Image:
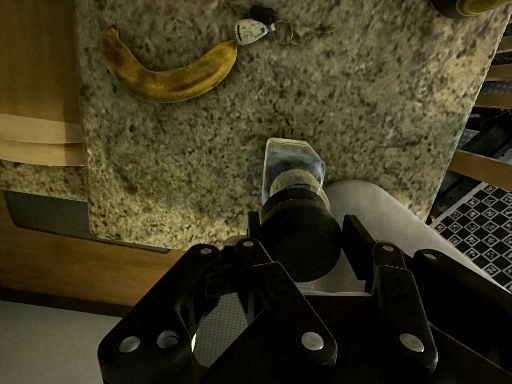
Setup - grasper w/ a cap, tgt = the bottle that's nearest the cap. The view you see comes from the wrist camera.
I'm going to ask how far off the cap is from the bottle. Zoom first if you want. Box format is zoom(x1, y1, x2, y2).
zoom(240, 150, 380, 290)
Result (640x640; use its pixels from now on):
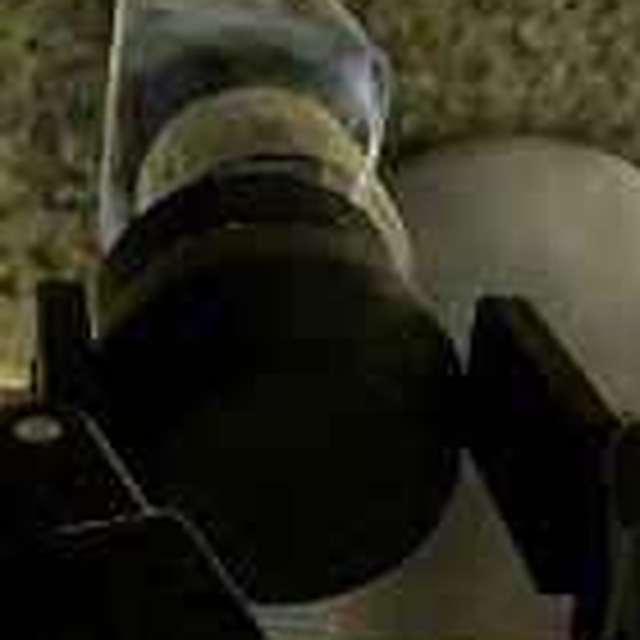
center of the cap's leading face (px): [245, 303]
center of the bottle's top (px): [276, 285]
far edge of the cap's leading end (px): [274, 417]
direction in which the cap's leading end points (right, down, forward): [-0.01, -0.49, 0.87]
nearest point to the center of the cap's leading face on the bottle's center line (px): [280, 300]
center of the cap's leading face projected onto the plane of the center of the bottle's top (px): [242, 289]
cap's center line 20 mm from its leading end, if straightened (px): [258, 364]
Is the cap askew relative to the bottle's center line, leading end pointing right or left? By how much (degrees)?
0.0°
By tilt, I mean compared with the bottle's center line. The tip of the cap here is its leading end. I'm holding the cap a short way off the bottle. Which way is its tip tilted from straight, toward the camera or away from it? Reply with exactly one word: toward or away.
toward
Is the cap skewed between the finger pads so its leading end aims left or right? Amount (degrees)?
0.0°
